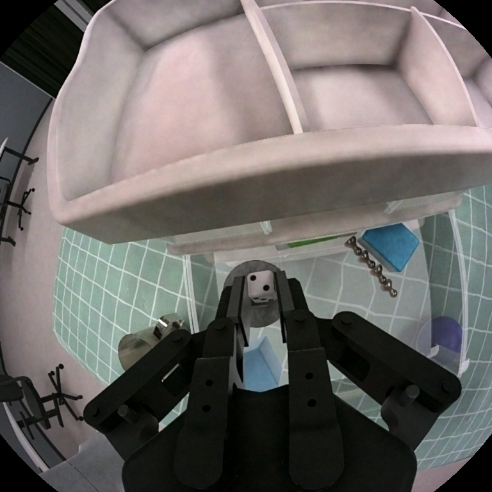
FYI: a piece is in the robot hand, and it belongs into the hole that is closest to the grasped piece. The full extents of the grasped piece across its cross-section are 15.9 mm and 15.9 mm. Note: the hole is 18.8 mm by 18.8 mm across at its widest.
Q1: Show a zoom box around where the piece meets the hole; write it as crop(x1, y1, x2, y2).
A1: crop(210, 220, 320, 330)
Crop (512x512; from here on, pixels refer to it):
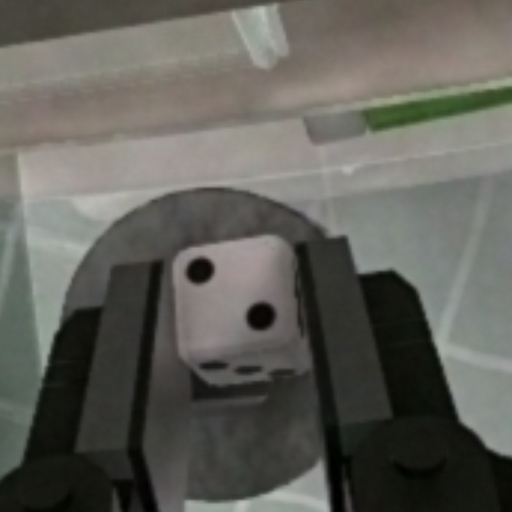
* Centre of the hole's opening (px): [208, 347]
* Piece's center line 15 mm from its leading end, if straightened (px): [238, 339]
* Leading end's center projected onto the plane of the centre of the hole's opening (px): [269, 325]
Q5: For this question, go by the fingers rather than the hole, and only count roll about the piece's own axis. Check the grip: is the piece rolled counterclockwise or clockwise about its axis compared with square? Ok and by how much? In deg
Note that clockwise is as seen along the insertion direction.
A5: Clockwise, 1°
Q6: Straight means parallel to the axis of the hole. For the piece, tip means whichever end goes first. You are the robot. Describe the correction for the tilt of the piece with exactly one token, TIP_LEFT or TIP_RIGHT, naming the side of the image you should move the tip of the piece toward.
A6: TIP_LEFT
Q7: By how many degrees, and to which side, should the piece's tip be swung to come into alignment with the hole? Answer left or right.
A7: 4 degrees, left
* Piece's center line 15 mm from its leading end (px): [231, 295]
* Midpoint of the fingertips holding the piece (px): [240, 342]
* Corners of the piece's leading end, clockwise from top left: [201, 288], [305, 271], [316, 375], [206, 390]
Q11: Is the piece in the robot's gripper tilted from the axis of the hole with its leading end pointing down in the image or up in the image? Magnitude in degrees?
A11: Down, 21°
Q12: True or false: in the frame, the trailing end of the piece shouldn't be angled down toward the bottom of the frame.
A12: False
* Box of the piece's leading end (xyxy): [201, 271, 316, 390]
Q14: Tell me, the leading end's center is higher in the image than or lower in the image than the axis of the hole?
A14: Higher
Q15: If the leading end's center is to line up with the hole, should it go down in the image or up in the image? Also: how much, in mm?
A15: Down, 3.5 mm
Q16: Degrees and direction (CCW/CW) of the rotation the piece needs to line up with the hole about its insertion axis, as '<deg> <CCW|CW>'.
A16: 3 CW
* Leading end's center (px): [257, 330]
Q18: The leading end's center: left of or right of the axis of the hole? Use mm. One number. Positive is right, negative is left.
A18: 9.4
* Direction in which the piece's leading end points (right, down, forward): [0.30, 0.48, 0.82]
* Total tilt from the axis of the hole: 22°
